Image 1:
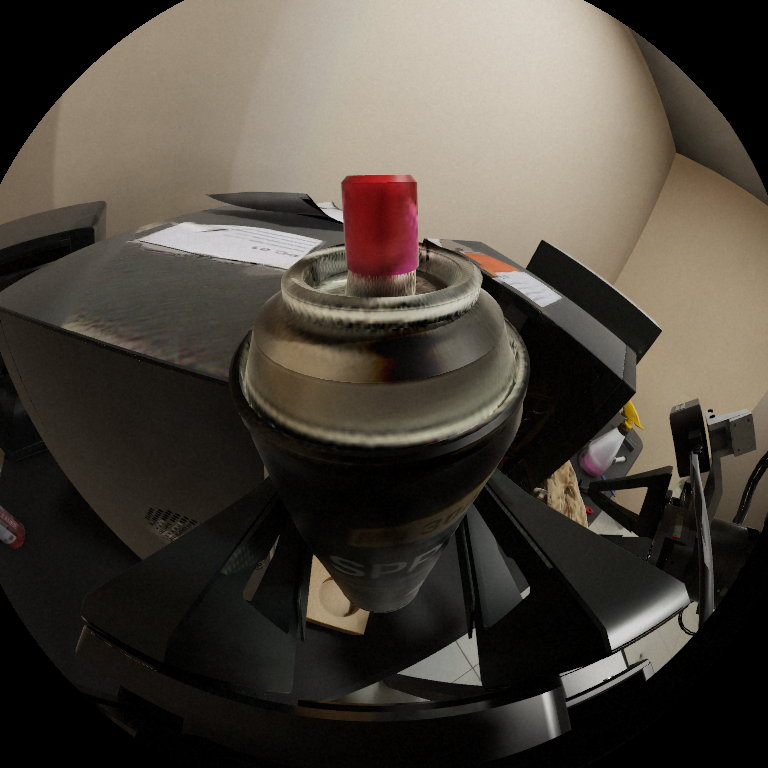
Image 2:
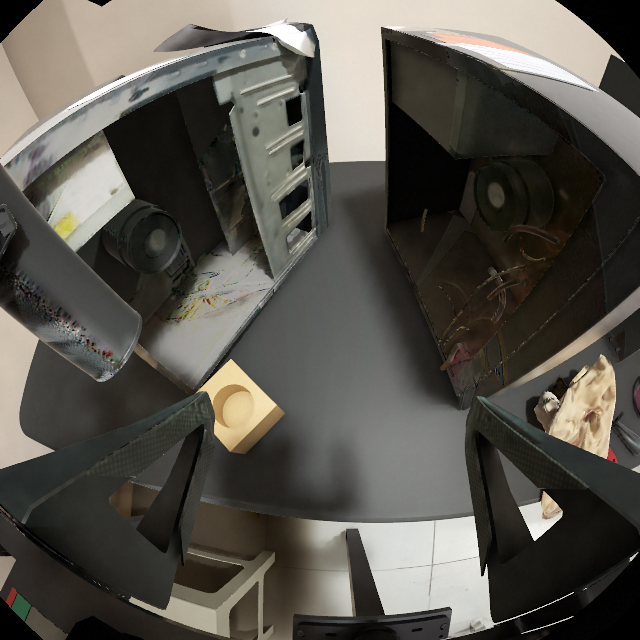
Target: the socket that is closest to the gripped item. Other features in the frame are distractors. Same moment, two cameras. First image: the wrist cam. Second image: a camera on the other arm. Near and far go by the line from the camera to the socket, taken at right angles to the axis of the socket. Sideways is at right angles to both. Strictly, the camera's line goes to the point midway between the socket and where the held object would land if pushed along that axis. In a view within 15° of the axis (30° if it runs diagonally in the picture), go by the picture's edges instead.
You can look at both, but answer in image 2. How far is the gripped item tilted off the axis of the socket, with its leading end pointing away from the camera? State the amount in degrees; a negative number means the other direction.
-17
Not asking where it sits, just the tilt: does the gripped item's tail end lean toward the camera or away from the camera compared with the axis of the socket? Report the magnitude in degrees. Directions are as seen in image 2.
17 deg away
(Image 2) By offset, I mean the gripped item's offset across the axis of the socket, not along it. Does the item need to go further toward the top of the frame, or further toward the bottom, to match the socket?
Further toward the top
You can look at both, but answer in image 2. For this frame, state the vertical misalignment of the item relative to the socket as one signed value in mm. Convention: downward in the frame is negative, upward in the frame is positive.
-11.2 mm
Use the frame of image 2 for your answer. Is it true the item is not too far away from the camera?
No
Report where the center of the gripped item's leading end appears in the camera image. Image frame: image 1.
(380, 571)
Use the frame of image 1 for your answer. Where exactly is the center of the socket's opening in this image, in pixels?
(341, 595)
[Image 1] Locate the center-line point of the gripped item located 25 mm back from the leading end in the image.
(380, 562)
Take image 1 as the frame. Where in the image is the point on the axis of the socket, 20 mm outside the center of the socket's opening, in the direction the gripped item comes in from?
(344, 593)
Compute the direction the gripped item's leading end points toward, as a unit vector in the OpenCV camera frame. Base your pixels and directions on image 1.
[-0.01, 0.75, 0.66]
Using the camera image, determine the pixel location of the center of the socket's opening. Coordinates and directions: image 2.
(232, 405)
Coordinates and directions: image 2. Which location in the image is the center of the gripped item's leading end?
(116, 345)
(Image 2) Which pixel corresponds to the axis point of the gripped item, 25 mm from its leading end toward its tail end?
(88, 324)
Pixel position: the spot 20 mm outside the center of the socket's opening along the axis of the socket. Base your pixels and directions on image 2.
(226, 402)
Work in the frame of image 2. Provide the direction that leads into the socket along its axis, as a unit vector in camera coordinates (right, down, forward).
[0.06, 0.47, 0.88]
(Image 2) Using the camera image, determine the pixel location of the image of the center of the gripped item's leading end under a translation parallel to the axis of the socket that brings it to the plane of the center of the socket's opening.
(220, 409)
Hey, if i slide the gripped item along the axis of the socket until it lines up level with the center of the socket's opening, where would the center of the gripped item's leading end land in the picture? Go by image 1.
(331, 604)
